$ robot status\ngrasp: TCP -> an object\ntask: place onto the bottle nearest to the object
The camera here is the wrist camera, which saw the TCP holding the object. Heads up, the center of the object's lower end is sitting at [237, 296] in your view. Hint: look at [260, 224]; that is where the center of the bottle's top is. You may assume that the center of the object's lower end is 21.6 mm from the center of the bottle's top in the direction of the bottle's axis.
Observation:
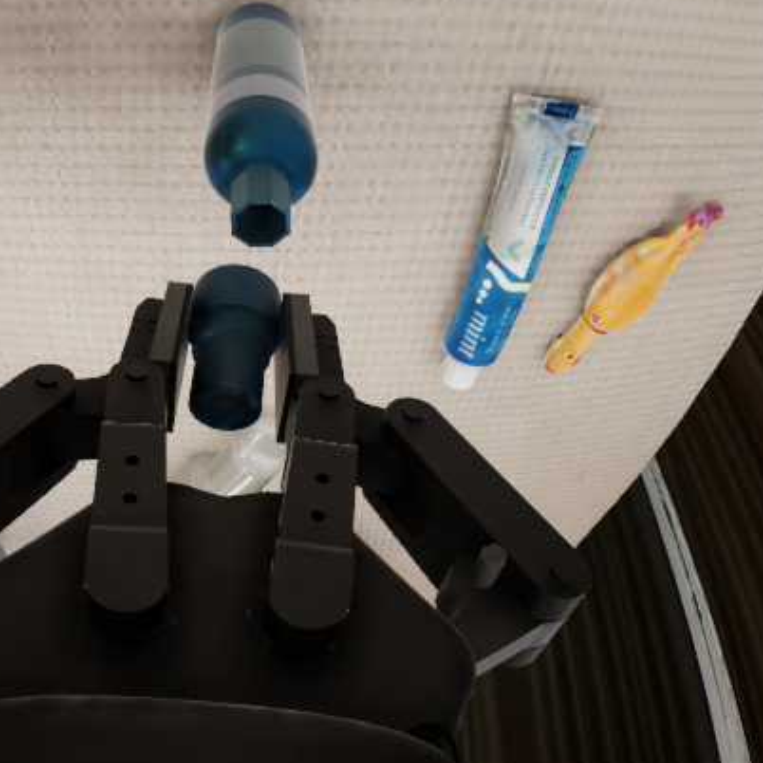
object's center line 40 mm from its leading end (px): [229, 406]
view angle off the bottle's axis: 39°
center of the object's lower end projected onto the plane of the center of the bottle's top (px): [239, 246]
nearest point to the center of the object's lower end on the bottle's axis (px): [261, 274]

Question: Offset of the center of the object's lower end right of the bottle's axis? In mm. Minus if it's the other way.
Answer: -6.3

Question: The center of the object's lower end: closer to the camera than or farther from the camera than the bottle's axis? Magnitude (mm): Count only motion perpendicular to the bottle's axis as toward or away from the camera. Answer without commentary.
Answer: farther, 8.7 mm
